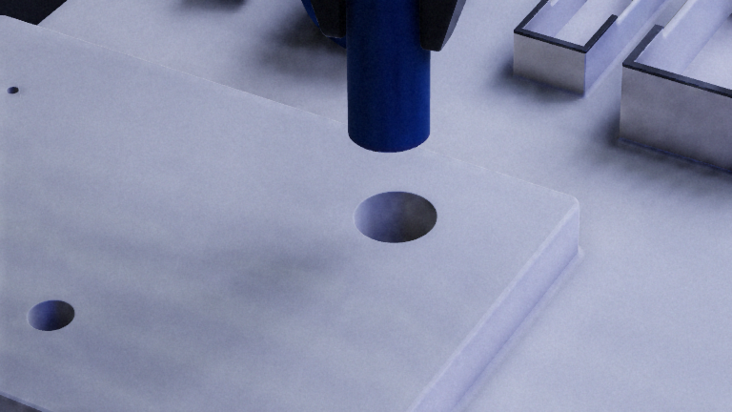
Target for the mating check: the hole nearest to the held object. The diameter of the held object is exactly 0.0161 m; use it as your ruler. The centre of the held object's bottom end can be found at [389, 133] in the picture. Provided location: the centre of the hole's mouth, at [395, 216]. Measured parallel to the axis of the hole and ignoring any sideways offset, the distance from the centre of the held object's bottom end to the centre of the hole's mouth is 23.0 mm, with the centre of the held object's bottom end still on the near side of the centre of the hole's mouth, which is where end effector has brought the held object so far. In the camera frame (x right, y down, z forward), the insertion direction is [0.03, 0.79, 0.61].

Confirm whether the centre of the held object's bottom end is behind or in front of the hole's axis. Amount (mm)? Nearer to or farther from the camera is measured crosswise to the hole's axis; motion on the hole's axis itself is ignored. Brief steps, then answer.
Bottom at [389, 133], hole at [395, 216]
Gap along the axis ≈ 23.0 mm
Pushed straight in, it lands at [391, 225]
Its miss has a component of 9.2 px toward the viewer
Scale that way ≈ 3.05 px/mm
Offset = 9.2 / 3.05 = 3.0 mm
Answer: 3.0 mm in front
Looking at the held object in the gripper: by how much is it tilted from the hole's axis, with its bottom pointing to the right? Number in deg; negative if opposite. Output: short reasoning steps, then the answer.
Bottom at [389, 133]
20 mm back along its center line: [388, 42]
If it were straight, that would be at [386, 48]
The difference has a component of 1.7 px to the right
At about 5.23 px/mm, that's 1.7 / 5.23 = 0.3 mm
Its top leans asin(0.3 / 20) = 1° that way, so its bottom points to the left
Answer: -1
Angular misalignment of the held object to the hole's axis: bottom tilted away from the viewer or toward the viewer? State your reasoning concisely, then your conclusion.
If it were straight, the held object would be seen about 54° from end-on
It's seen about 60° from end-on
Its top leans 60 - 54 = 6° away from the viewer, so its bottom points toward the viewer
Answer: toward
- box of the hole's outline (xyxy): [354, 191, 436, 241]
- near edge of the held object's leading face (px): [389, 154]
